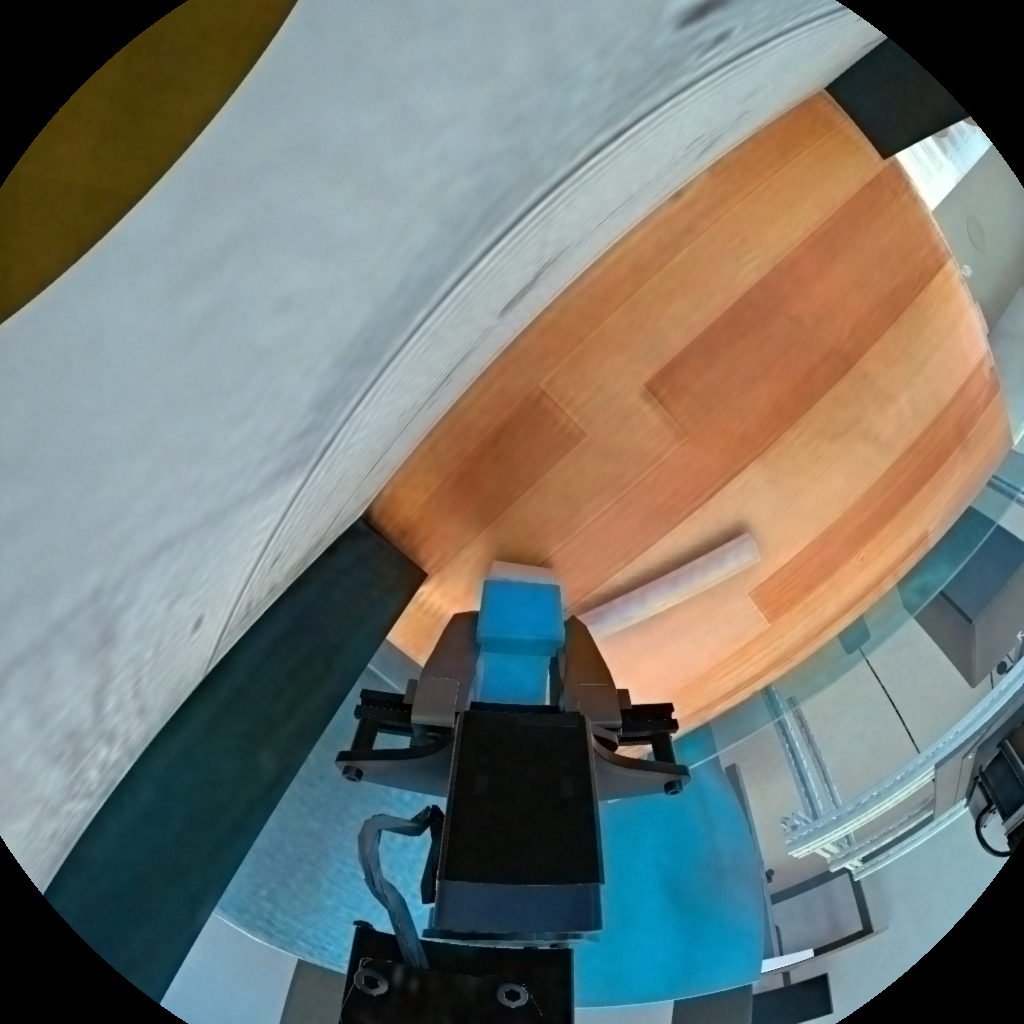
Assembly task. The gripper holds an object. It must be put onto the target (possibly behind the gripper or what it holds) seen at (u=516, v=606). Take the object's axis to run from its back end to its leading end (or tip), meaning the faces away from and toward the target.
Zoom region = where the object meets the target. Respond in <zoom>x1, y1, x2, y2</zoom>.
<zoom>450, 500, 670, 720</zoom>
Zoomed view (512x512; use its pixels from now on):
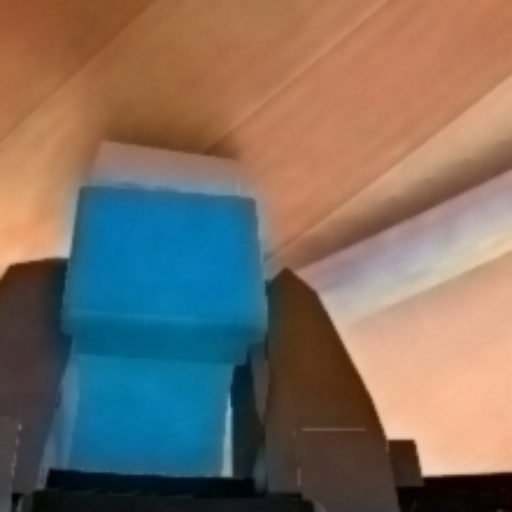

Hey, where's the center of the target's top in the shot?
(155, 247)

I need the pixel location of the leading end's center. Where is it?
(153, 315)

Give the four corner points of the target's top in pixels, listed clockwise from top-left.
(88, 175), (237, 195), (218, 312), (80, 293)

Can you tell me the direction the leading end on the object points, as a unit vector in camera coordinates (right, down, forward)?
[0.03, -0.48, 0.88]

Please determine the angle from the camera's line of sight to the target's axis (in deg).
37 degrees

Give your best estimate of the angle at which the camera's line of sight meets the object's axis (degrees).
46 degrees

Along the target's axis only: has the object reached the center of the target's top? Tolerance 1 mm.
no

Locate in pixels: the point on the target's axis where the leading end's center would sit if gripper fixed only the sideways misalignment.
(141, 322)

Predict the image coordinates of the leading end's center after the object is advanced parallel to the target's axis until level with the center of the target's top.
(166, 241)

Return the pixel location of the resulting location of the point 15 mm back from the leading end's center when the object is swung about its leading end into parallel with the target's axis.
(143, 372)

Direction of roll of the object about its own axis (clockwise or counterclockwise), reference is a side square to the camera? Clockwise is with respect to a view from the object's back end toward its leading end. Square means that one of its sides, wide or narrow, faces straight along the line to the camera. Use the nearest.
clockwise

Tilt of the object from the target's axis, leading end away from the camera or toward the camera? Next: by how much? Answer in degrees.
toward, 5 degrees

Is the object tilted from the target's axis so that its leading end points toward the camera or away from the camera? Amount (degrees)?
toward, 5 degrees

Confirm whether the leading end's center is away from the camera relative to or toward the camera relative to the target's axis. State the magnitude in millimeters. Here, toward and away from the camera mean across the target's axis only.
toward, 2 mm

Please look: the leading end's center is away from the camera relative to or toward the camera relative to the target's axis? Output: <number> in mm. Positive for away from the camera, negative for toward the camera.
-2

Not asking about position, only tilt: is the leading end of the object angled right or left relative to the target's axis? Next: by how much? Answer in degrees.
left, 6 degrees

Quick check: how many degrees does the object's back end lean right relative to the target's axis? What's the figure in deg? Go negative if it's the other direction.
6
